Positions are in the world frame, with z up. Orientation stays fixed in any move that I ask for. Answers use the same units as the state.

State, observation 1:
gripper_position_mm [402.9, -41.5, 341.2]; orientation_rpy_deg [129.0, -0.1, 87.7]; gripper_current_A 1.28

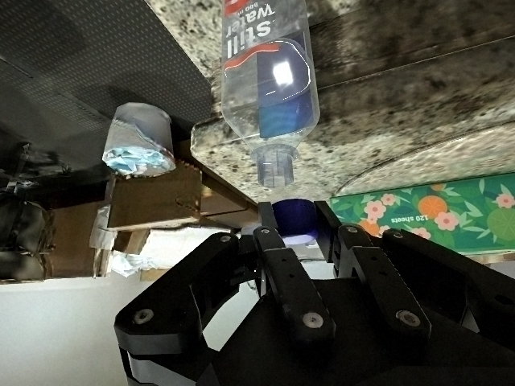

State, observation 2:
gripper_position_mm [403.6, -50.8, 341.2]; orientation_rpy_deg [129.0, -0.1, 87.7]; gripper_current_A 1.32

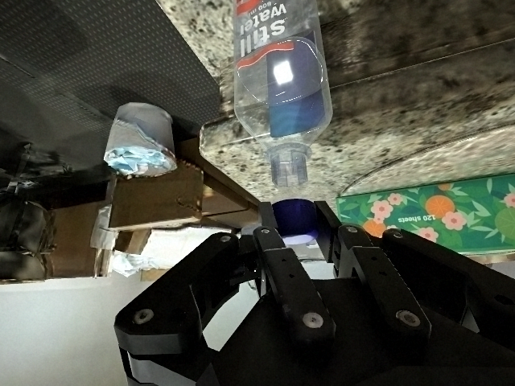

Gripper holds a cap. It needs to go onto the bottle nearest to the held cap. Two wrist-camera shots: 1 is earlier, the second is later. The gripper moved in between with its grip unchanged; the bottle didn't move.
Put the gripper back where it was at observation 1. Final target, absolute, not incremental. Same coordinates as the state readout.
[402.9, -41.5, 341.2]
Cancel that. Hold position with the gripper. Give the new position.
[403.6, -50.8, 341.2]
